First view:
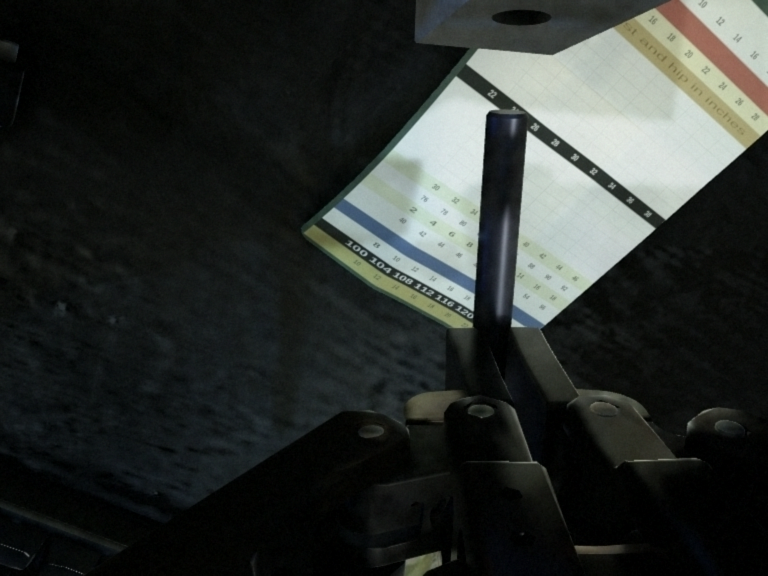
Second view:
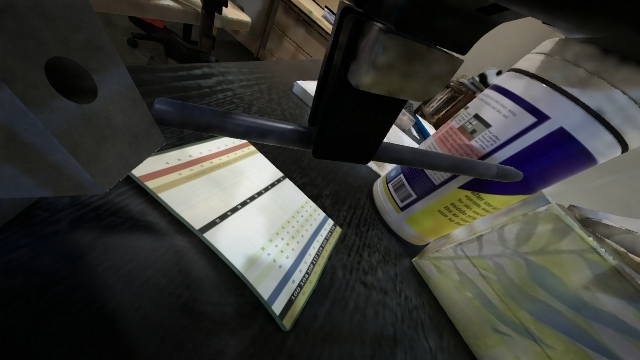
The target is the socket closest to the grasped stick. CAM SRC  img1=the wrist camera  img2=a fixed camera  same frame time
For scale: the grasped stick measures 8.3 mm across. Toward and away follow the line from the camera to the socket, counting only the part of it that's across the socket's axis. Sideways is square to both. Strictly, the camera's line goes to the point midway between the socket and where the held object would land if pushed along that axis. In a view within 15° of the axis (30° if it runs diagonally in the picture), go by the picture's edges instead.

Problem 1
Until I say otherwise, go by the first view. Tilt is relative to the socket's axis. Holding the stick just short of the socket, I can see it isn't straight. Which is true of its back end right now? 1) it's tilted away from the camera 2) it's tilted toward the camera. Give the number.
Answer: 1
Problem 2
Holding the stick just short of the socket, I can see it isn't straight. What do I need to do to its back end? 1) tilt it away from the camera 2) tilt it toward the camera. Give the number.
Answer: 2
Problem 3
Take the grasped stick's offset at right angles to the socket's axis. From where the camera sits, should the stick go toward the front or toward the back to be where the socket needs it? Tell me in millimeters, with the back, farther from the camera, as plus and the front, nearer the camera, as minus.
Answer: -8.5 mm
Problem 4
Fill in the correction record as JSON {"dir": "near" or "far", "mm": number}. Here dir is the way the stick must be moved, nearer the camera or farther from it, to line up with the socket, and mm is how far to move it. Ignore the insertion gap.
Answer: {"dir": "near", "mm": 8.5}
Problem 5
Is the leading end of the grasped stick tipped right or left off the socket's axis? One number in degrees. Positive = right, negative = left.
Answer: 1
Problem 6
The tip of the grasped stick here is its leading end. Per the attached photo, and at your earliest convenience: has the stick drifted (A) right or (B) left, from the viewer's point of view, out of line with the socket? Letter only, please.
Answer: B
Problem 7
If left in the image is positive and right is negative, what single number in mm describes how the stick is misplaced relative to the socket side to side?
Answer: +1.7 mm
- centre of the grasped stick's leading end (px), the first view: (507, 111)
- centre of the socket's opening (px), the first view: (521, 17)
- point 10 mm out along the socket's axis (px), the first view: (518, 73)
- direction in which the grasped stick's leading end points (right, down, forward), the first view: [0.02, -0.94, -0.34]
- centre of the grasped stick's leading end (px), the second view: (159, 112)
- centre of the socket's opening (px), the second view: (74, 81)
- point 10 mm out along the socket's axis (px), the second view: (115, 81)
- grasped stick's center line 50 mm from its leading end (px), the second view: (321, 141)
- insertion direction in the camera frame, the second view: [-1.00, 0.04, -0.05]
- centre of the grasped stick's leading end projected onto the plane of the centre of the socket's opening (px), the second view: (102, 113)
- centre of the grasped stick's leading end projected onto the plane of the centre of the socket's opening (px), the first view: (511, 29)
